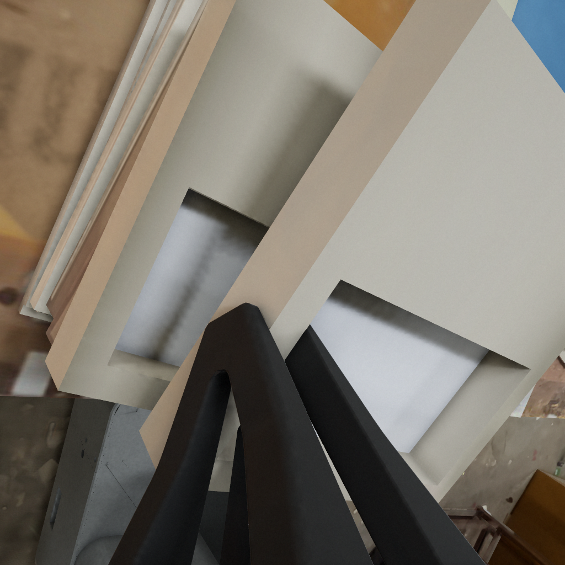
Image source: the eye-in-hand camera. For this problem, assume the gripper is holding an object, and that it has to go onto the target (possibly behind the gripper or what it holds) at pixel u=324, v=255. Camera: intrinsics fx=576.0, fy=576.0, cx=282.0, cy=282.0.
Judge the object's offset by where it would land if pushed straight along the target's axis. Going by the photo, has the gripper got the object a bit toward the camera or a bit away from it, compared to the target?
A bit away from the camera, 18.4 mm.
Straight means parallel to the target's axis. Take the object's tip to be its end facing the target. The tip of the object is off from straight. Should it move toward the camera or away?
away
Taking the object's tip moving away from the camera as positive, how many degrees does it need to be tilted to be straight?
5°
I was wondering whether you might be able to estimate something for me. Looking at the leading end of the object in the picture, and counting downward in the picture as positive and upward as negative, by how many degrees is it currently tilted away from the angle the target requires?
-12°
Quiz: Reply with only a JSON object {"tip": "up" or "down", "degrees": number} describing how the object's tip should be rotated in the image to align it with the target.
{"tip": "down", "degrees": 12}
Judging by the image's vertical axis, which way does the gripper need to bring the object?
Up
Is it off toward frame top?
No
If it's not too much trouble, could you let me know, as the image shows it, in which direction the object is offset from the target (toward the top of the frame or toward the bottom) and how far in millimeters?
Toward the bottom of the frame, 1.2 mm
